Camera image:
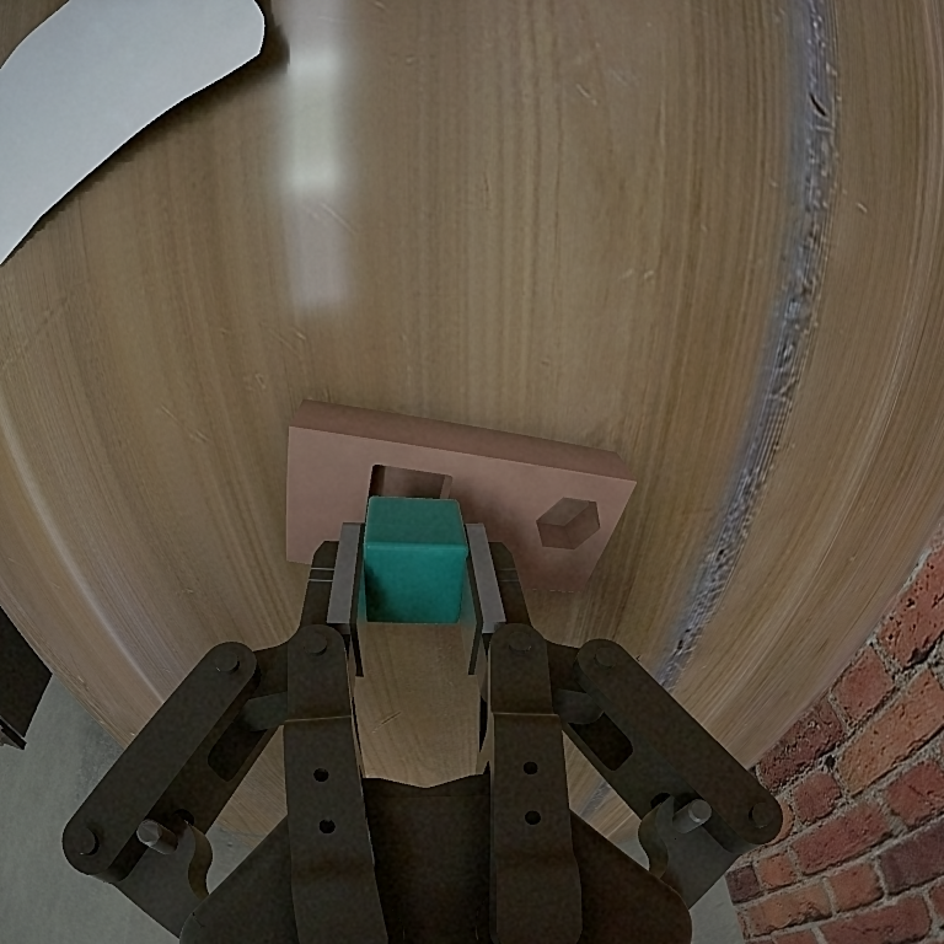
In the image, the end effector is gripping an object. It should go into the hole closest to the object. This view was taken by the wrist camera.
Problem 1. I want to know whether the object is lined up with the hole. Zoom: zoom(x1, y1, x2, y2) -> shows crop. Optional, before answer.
zoom(260, 390, 530, 660)
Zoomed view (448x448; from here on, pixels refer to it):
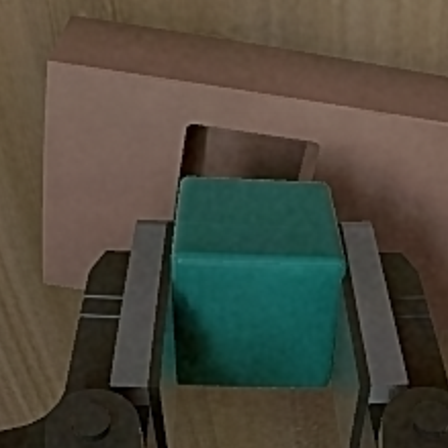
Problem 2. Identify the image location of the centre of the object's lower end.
[251, 240]
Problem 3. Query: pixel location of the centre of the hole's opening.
[243, 188]
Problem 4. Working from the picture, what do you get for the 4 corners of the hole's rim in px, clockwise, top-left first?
[186, 122], [321, 142], [294, 247], [171, 230]
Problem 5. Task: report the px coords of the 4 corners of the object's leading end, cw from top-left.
[180, 173], [330, 179], [315, 300], [179, 296]
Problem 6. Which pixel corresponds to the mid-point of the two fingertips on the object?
[253, 287]
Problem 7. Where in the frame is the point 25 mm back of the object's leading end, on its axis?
[255, 327]
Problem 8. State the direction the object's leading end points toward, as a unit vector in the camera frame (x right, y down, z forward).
[-0.13, -0.43, 0.89]
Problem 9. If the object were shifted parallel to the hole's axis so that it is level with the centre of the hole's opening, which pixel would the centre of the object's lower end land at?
[251, 170]
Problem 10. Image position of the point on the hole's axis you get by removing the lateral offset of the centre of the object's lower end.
[242, 259]
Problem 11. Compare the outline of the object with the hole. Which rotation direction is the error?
Counterclockwise
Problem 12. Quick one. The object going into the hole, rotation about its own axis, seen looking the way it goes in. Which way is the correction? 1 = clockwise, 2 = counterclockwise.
1
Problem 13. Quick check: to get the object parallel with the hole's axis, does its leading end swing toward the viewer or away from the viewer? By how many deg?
Toward, 7°
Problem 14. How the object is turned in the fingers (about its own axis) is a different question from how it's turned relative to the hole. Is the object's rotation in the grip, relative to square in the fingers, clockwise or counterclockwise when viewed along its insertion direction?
Clockwise
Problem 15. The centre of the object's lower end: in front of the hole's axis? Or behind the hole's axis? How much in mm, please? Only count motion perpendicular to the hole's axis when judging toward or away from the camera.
In front, 4.6 mm
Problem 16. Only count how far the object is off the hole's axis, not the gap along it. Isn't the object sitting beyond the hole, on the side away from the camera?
No
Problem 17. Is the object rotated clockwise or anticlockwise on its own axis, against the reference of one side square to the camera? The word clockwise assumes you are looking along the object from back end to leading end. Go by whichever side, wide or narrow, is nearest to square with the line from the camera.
Clockwise
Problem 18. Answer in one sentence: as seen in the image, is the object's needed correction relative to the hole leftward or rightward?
Its needed correction is leftward.
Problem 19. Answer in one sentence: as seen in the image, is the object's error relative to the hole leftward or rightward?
Its error is rightward.
